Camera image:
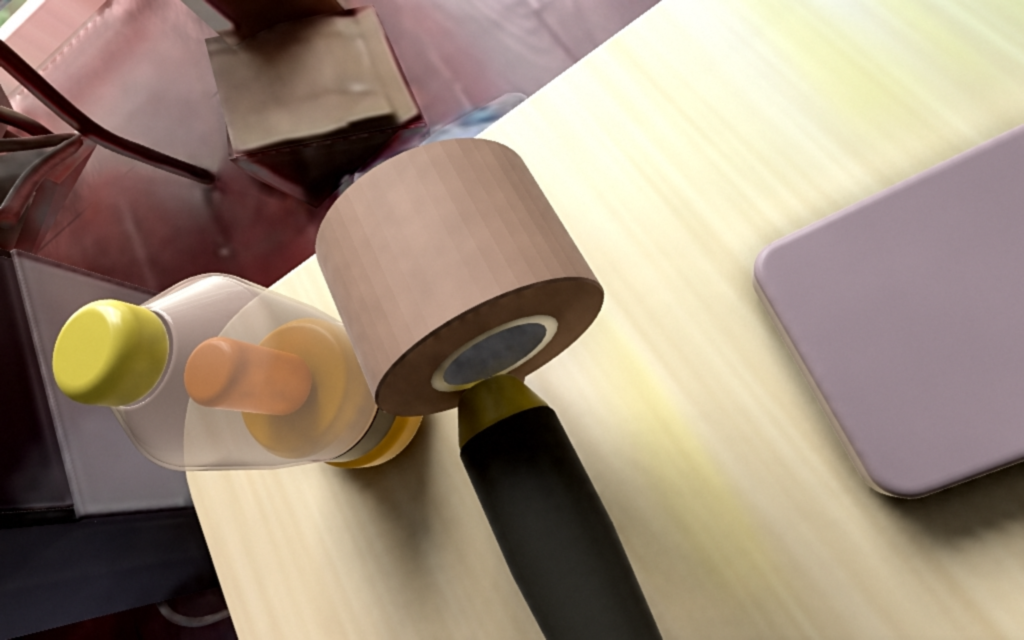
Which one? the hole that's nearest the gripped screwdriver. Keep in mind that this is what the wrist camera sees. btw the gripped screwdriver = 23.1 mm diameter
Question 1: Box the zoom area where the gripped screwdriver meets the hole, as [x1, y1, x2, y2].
[340, 180, 800, 640]
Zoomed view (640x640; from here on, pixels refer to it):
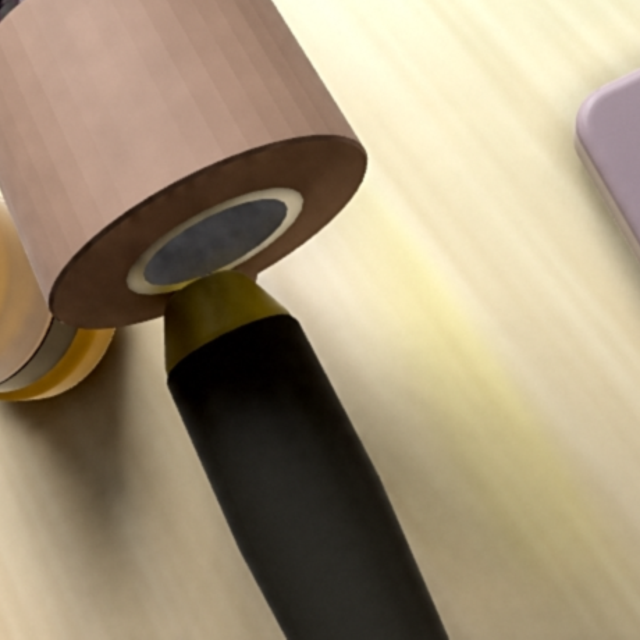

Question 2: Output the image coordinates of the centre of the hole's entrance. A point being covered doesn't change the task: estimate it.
(216, 244)

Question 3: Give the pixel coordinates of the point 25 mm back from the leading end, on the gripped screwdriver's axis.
(267, 424)

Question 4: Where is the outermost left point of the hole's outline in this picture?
(145, 280)

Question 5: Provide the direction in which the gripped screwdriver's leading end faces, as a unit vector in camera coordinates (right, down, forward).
[-0.43, -0.82, 0.36]

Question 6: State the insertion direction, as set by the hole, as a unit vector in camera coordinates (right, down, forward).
[-0.44, -0.82, 0.36]

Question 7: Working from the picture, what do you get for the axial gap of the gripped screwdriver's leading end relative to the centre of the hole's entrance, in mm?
0.6

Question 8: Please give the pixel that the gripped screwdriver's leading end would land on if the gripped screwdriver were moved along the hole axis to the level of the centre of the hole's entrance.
(198, 280)

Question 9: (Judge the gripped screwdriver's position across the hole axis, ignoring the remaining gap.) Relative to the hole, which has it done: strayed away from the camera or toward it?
away

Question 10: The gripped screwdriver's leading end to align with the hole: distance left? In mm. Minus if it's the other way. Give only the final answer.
-5.2

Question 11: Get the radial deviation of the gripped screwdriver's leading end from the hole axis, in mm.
13.3
